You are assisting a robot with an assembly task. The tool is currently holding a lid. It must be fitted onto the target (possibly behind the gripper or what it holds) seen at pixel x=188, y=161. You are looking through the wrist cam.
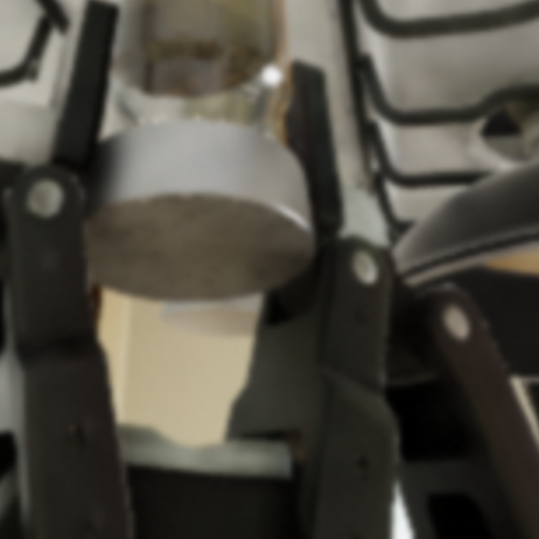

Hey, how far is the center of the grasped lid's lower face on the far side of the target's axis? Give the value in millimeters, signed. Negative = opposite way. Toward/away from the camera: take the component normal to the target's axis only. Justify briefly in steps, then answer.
Leading end at (187, 184), target at (188, 161)
Gap along the axis ≈ 5.6 mm
Pushed straight on, it lands at (188, 157)
Its miss has a component of 4.0 px toward the camera
Scale that way ≈ 2.19 px/mm
Offset = 4.0 / 2.19 = 1.8 mm
So: -1.8

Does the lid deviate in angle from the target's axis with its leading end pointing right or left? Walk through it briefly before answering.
Leading end at (187, 184)
10 mm back along its center line: (188, 235)
If it were straight, that would be at (185, 237)
The difference has a component of 2.5 px right
At about 5.49 px/mm, that's 2.5 / 5.49 = 0.5 mm
Its back end leans asin(0.5 / 10) = 3° that way, so its leading end points left
So: left

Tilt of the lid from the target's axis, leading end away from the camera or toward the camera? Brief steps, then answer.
If it were straight, the lid would be seen about 67° from end-on
It's seen about 61° from end-on
Its back end leans 67 - 61 = 6° toward the camera, so its leading end points away from the camera
So: away
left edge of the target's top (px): (91, 157)
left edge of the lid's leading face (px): (72, 183)
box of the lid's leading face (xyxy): [72, 117, 303, 237]
